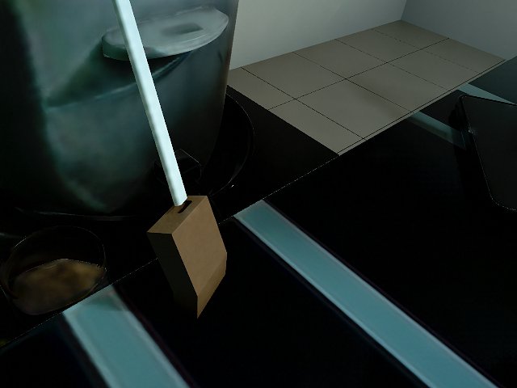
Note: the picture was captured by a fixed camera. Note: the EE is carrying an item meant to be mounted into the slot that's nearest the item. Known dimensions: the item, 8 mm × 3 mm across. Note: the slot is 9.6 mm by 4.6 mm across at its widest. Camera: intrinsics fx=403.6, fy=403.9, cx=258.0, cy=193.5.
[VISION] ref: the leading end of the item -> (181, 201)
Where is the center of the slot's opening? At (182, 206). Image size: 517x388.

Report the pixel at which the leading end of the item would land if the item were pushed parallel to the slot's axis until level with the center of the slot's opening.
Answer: (183, 207)

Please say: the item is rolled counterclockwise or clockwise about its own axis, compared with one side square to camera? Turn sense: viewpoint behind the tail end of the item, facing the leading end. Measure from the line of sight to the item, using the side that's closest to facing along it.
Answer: clockwise

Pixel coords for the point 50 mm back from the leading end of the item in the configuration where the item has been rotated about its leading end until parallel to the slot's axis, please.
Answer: (133, 78)

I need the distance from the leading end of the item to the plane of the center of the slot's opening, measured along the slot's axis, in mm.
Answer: 2.7 mm

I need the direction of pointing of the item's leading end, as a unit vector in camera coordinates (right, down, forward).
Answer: [0.20, 0.90, 0.38]

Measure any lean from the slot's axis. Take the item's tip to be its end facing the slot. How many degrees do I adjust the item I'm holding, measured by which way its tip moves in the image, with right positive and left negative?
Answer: 4°

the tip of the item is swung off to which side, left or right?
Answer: left

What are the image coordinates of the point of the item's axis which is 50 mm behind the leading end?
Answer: (142, 74)

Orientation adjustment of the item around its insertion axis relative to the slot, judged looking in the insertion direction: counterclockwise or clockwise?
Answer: clockwise

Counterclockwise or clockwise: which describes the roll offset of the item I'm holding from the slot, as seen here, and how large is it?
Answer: Counterclockwise, 13°.

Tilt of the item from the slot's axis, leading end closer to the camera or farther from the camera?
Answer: closer

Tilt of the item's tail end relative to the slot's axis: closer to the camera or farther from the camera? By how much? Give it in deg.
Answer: farther, 6°

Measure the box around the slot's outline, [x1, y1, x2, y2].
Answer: [173, 200, 191, 213]

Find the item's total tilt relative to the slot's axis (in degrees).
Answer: 7°

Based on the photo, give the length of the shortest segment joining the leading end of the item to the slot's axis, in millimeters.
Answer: 0.5 mm
